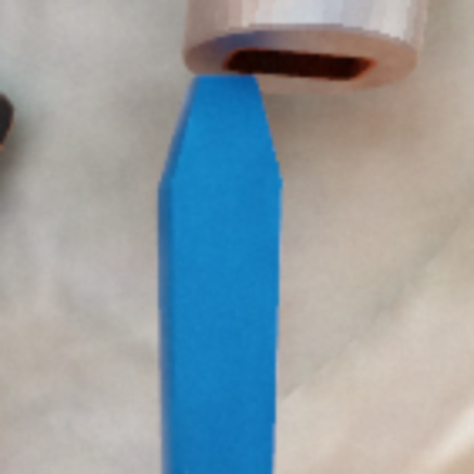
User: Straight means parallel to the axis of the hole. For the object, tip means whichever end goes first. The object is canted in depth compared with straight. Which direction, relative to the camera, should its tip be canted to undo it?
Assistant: Toward the camera
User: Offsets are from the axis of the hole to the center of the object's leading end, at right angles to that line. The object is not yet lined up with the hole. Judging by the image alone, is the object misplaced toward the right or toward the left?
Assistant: Toward the left
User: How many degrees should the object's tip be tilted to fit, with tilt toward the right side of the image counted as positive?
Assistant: 7°
